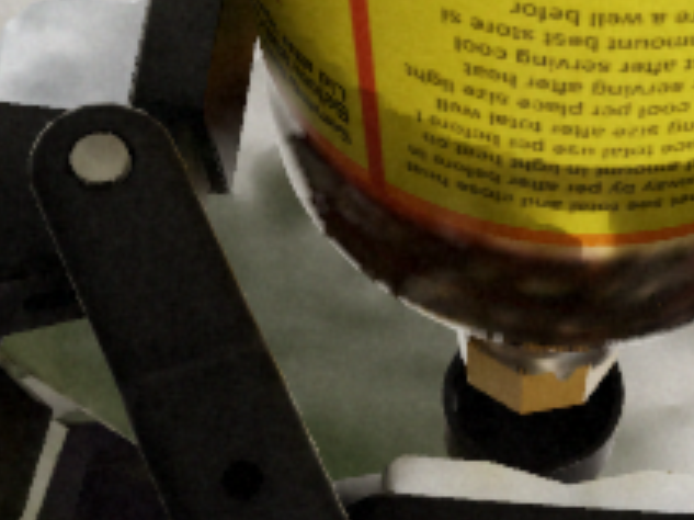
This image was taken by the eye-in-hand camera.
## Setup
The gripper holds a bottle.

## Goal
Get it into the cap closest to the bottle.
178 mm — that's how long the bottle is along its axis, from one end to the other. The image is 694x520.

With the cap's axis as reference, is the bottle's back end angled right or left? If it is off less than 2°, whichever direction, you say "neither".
neither
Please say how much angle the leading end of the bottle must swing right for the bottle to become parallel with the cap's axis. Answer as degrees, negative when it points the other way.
-1
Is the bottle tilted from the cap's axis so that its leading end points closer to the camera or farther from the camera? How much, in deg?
0°
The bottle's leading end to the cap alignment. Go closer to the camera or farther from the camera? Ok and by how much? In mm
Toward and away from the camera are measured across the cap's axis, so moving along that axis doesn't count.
1.6 mm closer
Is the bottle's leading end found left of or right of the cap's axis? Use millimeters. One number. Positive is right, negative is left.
-0.2
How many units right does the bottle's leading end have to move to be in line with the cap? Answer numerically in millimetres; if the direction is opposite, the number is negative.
0.2
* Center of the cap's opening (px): (533, 389)
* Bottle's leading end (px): (536, 344)
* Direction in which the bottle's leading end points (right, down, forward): [-0.10, 0.54, 0.84]
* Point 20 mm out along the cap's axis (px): (539, 326)
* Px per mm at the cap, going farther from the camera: 5.2
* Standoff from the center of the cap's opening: 11.9 mm
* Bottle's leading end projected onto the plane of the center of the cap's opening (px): (533, 381)
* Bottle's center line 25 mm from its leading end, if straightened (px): (545, 254)
